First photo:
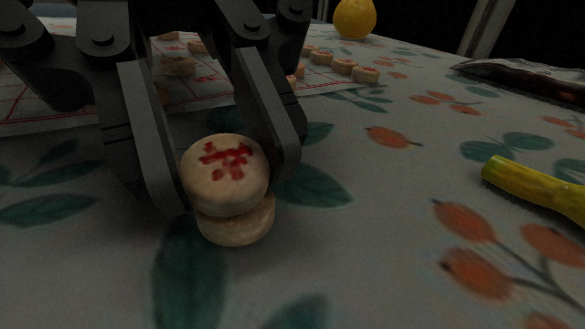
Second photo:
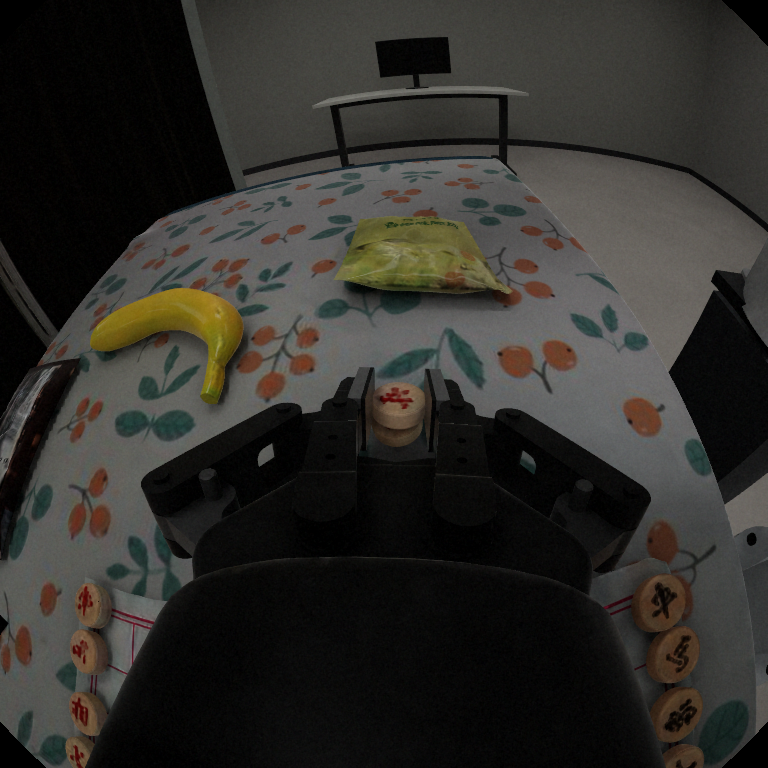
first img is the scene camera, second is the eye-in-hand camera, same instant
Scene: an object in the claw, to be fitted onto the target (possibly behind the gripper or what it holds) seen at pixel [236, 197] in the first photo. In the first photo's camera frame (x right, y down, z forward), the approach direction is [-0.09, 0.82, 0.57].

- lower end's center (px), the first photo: (227, 182)
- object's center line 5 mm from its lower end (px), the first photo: (226, 172)
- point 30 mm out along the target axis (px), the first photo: (231, 107)
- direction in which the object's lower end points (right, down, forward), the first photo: [-0.12, 0.61, 0.78]
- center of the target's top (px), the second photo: (396, 415)
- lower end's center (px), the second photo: (398, 413)
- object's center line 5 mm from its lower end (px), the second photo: (398, 404)
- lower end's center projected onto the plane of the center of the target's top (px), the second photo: (399, 419)
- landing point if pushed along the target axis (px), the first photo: (228, 194)
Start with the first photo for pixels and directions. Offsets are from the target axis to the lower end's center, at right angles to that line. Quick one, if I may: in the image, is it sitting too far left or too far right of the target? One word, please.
left
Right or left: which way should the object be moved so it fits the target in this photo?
right
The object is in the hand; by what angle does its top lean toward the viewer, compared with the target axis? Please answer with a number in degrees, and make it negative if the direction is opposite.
+17
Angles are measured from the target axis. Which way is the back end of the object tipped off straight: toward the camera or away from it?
The back end is tipped toward the camera.
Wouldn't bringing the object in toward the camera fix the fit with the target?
Yes
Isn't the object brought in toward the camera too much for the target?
No
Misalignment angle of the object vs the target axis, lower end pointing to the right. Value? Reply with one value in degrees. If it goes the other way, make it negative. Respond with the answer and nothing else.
+2
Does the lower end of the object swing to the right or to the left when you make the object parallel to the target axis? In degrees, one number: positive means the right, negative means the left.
-2
